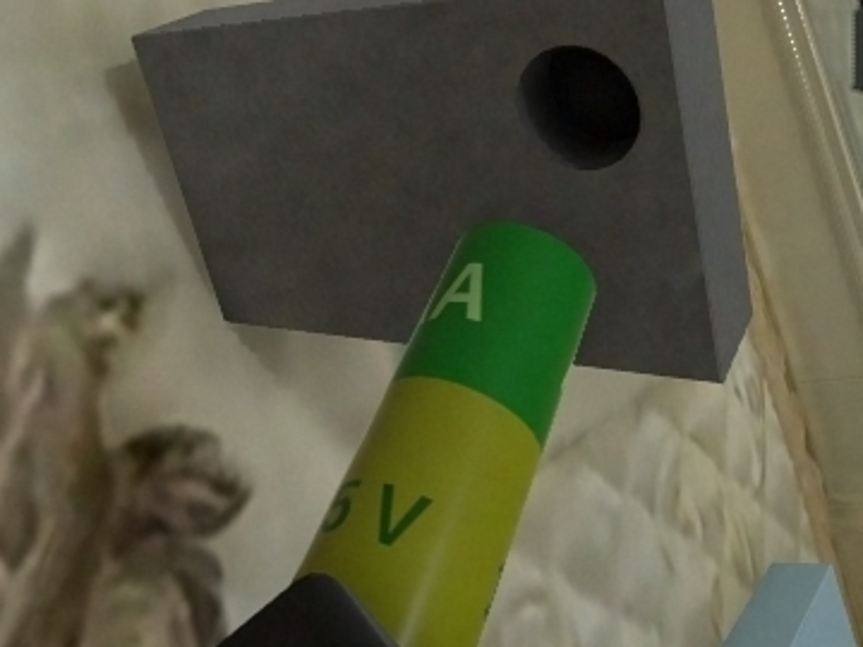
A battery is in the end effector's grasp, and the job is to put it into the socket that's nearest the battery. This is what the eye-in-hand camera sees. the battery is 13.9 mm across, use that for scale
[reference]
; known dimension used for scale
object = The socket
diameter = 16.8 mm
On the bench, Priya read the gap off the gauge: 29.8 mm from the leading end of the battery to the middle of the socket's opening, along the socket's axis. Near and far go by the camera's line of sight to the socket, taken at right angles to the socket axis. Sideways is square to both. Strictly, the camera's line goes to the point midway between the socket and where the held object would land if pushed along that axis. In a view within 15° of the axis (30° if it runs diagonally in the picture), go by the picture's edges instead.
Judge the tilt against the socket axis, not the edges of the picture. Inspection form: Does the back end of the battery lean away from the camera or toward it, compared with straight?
The back end leans 12° away from the camera.
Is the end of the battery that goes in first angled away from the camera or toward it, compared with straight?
toward
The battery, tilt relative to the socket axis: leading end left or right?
left
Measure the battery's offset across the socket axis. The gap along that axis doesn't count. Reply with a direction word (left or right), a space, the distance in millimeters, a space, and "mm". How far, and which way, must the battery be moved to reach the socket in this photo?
left 8 mm
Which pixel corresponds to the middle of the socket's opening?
[576, 109]
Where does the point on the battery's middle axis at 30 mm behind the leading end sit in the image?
[404, 565]
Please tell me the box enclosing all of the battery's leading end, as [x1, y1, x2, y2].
[462, 210, 599, 307]
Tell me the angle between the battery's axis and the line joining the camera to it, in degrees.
54 degrees
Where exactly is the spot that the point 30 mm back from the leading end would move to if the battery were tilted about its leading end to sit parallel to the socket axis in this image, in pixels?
[347, 467]
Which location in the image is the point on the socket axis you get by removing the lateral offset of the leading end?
[461, 212]
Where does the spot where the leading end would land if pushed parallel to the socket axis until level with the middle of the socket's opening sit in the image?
[631, 145]
